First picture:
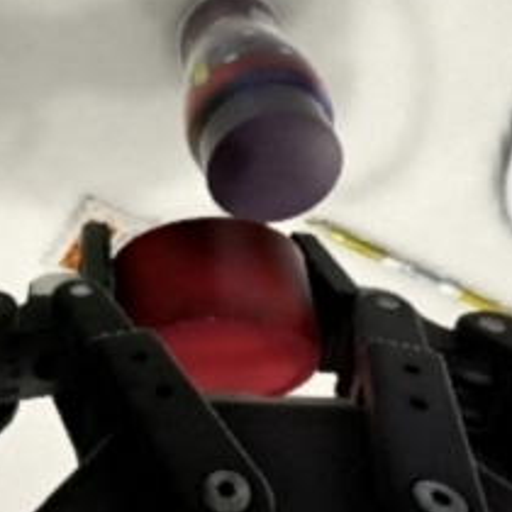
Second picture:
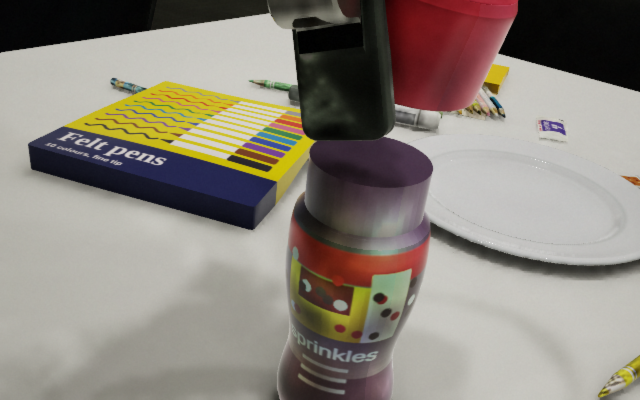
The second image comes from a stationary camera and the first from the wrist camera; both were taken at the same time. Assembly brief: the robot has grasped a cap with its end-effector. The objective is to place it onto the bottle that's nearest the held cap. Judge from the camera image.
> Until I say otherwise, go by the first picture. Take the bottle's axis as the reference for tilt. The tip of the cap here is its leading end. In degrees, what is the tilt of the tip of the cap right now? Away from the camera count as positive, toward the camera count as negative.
-10.9°

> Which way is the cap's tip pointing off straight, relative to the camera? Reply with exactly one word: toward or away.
toward

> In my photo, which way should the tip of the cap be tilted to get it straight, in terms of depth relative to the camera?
Away from the camera

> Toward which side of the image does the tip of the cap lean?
Right

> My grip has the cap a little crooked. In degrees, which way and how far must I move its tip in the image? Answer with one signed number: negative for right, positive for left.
5.0°

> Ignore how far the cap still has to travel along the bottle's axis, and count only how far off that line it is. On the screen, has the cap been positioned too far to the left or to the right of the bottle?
It has been positioned too far to the left.

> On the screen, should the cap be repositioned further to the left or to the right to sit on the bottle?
It should be repositioned further to the right.
